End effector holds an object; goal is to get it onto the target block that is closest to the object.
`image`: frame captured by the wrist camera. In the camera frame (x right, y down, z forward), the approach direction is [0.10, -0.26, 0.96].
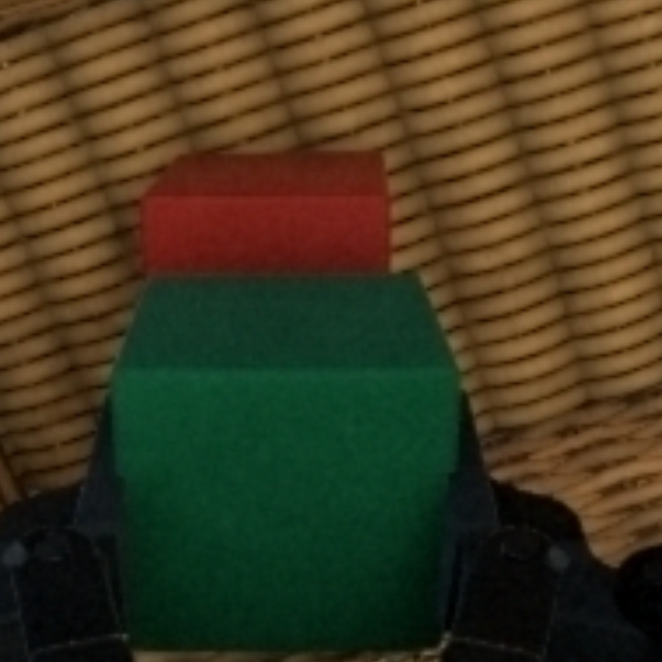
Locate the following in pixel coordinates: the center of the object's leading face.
[284, 396]

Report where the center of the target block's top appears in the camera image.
[266, 316]

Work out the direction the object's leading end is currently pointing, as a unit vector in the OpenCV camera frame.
[0.04, -0.26, 0.97]

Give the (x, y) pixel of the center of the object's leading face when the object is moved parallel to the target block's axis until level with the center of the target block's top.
[289, 366]

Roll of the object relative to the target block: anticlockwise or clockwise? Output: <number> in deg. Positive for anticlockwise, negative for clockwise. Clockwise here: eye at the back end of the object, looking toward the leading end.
-1

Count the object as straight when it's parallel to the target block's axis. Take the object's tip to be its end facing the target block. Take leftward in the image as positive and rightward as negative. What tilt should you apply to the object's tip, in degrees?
-3°

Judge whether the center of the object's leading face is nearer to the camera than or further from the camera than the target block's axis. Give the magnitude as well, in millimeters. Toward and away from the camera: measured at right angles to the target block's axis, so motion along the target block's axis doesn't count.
Further, 9.6 mm

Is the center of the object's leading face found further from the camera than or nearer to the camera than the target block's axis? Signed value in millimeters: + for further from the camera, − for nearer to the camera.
9.6

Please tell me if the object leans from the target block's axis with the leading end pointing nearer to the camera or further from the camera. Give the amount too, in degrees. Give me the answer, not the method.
Further, 1°
